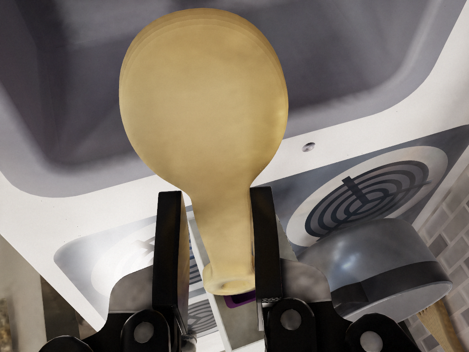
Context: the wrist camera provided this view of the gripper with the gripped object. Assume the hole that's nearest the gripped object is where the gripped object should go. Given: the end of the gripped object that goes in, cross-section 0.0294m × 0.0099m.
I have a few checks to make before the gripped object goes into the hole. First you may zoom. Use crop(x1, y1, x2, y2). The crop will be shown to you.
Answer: crop(130, 160, 310, 340)
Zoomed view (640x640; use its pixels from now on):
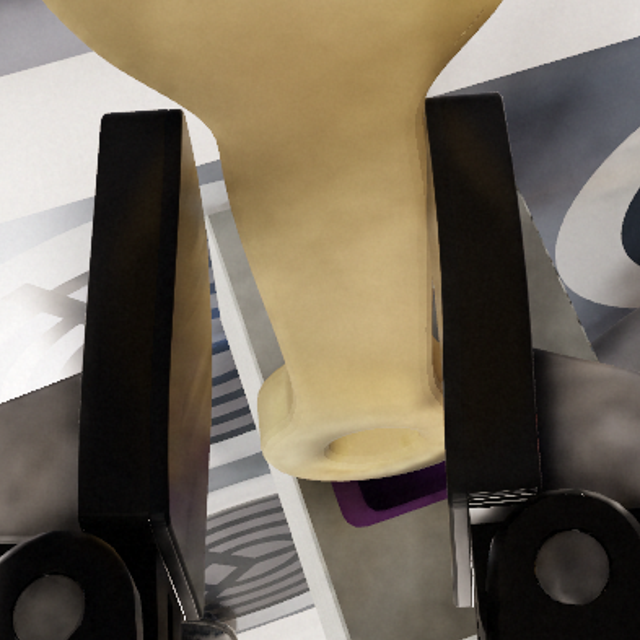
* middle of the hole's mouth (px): (460, 440)
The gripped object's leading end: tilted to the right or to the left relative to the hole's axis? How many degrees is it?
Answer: right, 4 degrees
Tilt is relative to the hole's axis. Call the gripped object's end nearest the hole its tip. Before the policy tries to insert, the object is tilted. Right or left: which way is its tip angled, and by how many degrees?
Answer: Right, 4 degrees
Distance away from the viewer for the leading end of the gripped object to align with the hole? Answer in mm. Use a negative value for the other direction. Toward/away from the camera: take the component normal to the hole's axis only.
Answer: +3.2
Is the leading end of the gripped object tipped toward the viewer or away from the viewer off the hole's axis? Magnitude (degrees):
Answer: away, 1 degree
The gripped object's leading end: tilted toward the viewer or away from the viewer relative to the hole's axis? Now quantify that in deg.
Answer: away, 1 degree
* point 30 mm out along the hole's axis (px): (474, 355)
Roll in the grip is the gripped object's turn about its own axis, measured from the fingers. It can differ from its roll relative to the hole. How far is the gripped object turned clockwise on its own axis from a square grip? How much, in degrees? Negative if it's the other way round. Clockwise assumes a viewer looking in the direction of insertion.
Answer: -4
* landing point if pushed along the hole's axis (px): (376, 452)
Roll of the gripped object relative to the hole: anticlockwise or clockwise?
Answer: clockwise
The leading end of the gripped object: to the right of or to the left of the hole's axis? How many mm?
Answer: left, 11.5 mm
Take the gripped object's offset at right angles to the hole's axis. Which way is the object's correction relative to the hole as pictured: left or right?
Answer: Right
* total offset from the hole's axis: 12.0 mm
